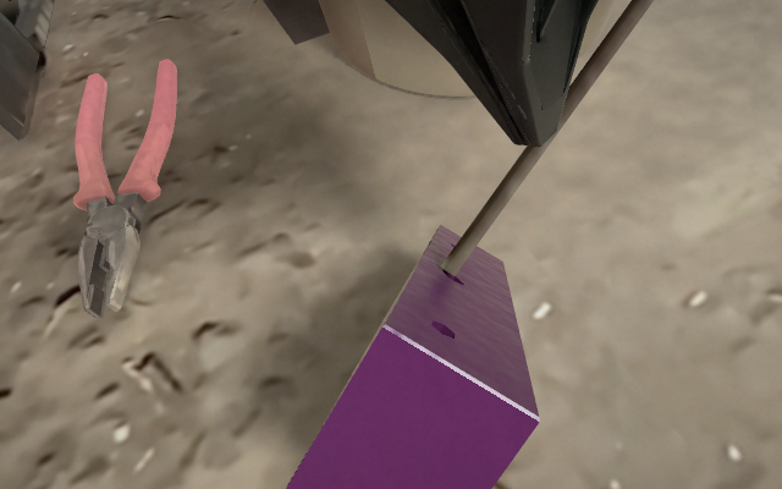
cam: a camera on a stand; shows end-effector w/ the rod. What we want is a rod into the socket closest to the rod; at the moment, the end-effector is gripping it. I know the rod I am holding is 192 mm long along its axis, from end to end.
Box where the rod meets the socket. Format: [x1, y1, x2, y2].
[350, 160, 500, 310]
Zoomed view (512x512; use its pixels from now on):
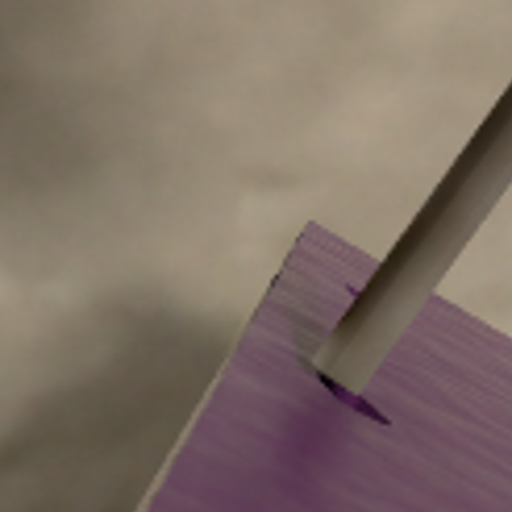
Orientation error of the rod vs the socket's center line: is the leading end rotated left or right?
Left
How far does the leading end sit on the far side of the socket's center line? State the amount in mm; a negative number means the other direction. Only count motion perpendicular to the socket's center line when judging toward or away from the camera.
-1.4
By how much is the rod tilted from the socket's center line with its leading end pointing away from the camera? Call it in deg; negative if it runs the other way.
-7
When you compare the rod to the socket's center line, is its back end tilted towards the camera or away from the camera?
Away
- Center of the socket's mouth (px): [355, 401]
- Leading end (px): [330, 376]
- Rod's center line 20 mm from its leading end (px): [481, 168]
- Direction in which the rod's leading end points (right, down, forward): [-0.57, 0.81, 0.11]
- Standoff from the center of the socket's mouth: 1.0 mm
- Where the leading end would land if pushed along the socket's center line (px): [324, 386]
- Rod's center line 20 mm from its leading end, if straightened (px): [464, 157]
